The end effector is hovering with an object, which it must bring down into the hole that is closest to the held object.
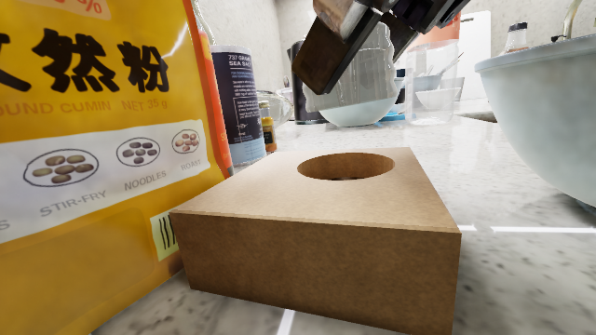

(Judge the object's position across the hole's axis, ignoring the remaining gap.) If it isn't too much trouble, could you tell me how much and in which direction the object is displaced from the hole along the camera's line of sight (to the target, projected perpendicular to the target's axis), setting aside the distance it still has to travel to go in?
16.1 mm away from the camera
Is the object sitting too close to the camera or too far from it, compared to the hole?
Too far
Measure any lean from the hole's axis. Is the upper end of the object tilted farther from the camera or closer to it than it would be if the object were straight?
farther
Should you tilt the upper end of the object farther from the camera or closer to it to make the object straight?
closer
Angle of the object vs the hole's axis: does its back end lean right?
no
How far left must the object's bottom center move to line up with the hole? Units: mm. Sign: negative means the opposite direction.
4.5
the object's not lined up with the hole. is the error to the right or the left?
to the right
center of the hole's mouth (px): [344, 163]
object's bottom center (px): [349, 105]
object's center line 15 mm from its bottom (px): [346, 77]
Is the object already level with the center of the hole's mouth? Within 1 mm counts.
no
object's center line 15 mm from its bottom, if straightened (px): [348, 76]
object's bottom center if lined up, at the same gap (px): [341, 107]
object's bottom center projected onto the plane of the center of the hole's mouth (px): [351, 156]
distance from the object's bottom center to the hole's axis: 16.7 mm
